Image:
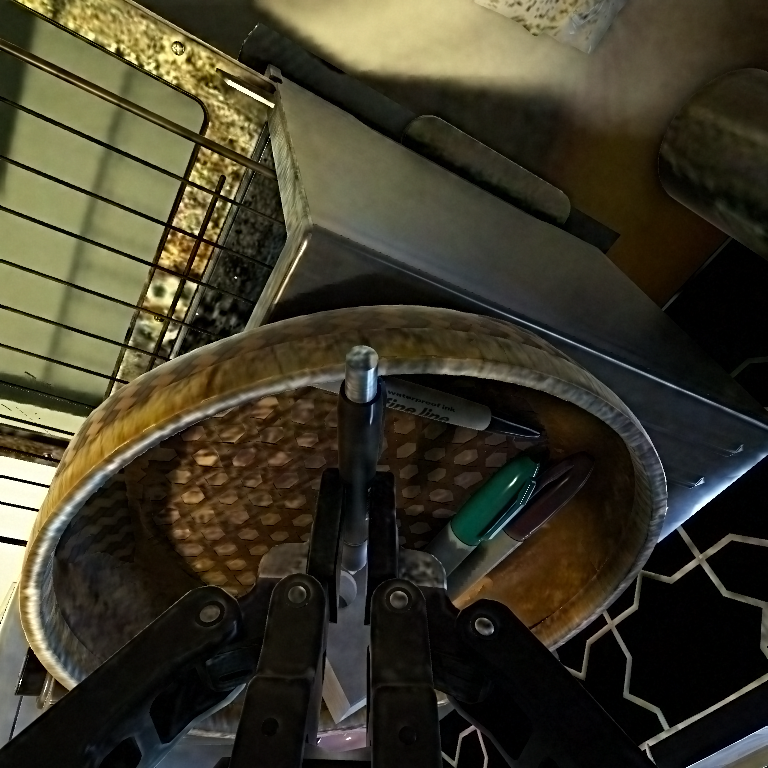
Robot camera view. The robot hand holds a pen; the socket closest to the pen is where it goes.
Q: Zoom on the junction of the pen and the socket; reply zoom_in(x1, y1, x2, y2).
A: zoom_in(300, 520, 400, 620)
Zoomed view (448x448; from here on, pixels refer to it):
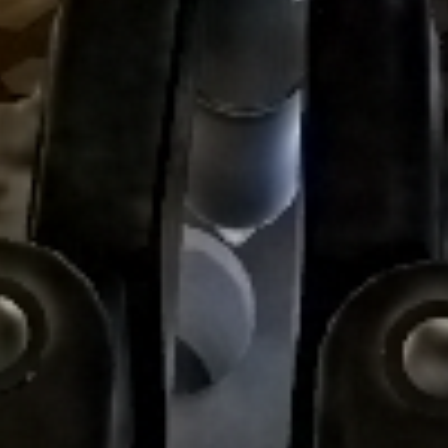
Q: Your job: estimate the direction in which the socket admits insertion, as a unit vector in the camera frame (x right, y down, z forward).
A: [-0.16, 0.58, 0.80]
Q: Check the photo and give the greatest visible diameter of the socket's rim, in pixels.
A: 173 px
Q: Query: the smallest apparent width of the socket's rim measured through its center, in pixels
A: 169 px
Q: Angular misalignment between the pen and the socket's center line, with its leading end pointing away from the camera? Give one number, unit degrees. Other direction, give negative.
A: 3
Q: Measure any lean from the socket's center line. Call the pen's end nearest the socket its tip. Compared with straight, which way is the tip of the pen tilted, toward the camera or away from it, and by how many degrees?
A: Away from the camera, 3°
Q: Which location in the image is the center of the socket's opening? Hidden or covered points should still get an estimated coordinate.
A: [170, 309]
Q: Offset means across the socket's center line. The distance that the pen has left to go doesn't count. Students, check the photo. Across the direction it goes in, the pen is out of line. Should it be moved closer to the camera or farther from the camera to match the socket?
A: Closer
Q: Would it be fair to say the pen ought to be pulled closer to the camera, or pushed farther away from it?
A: pulled
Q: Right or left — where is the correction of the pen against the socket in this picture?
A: Left
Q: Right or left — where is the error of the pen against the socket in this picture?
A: Right
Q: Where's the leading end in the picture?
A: [235, 230]
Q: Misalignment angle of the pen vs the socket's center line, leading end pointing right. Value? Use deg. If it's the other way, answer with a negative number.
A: 5
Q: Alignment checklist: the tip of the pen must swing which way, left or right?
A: left
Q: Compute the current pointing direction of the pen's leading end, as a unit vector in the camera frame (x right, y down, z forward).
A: [-0.06, 0.57, 0.82]
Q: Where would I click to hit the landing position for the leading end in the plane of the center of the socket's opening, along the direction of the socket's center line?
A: [223, 264]
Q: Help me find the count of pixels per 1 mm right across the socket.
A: 10.7
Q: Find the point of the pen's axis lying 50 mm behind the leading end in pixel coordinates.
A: [244, 32]
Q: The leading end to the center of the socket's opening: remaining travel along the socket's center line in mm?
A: 9.9 mm
